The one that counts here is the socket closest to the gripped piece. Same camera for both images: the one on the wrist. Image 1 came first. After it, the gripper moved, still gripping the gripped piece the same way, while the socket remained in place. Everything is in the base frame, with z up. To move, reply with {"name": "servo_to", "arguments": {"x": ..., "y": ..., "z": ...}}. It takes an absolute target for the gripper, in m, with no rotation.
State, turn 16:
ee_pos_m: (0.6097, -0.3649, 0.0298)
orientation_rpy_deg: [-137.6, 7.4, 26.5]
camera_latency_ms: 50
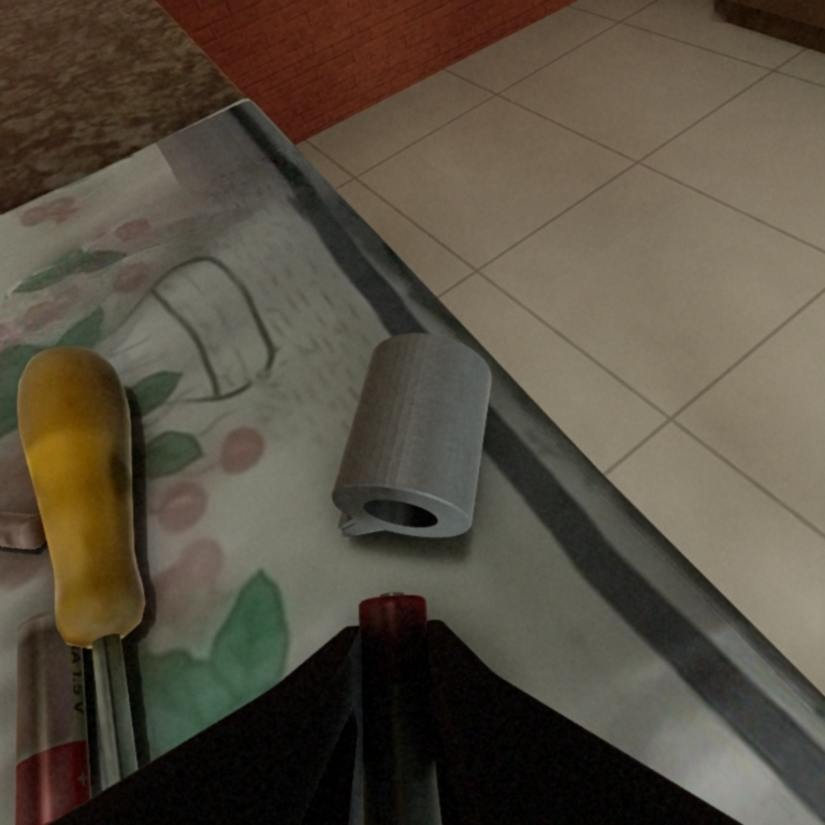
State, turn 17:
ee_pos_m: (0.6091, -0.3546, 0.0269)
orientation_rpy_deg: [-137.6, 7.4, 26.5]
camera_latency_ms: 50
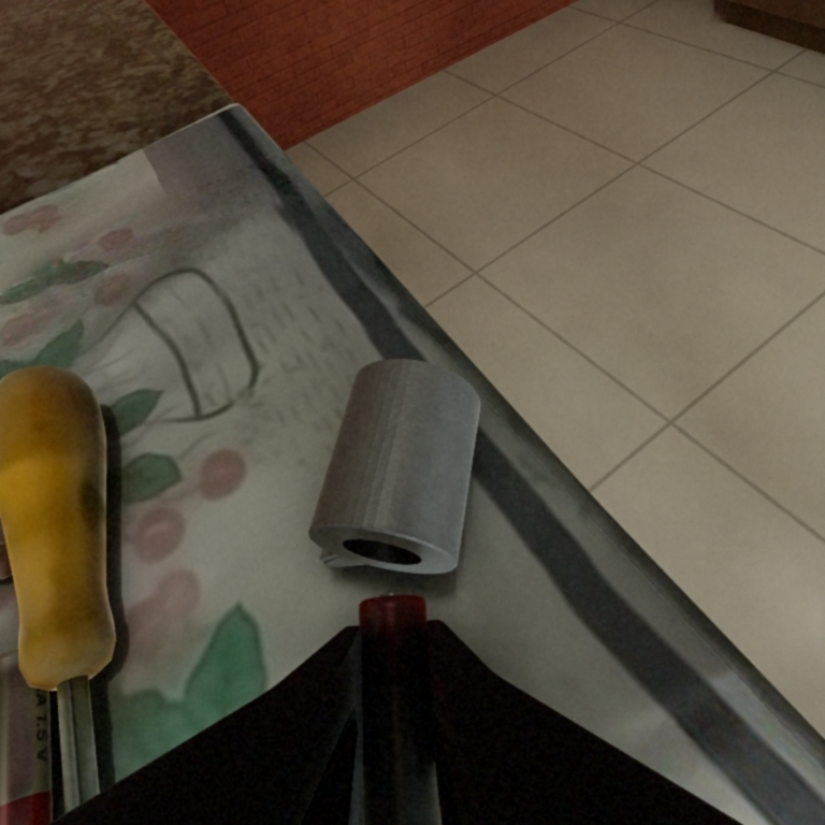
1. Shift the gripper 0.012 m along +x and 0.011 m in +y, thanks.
{"name": "servo_to", "arguments": {"x": 0.6211, "y": -0.3436, "z": 0.0269}}
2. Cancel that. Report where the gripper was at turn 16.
(0.6097, -0.3649, 0.0298)
